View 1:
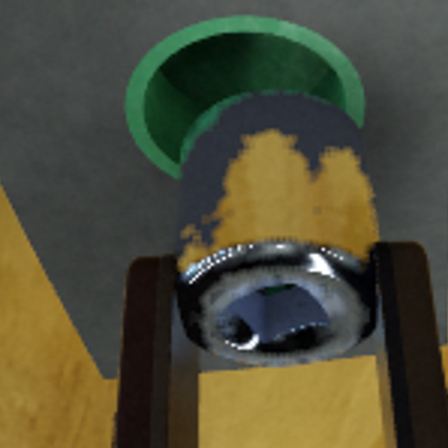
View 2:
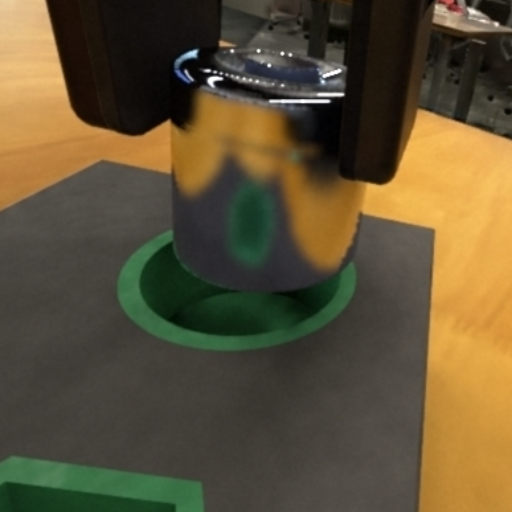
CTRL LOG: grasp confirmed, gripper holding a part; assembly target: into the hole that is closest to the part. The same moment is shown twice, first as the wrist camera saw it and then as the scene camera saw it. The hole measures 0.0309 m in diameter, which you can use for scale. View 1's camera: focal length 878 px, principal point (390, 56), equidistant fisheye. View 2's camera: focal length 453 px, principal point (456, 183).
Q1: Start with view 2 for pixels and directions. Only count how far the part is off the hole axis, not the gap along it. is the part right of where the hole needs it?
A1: yes
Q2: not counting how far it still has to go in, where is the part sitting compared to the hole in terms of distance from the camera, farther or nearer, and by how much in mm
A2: nearer, 3.1 mm
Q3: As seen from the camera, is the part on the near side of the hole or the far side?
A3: near
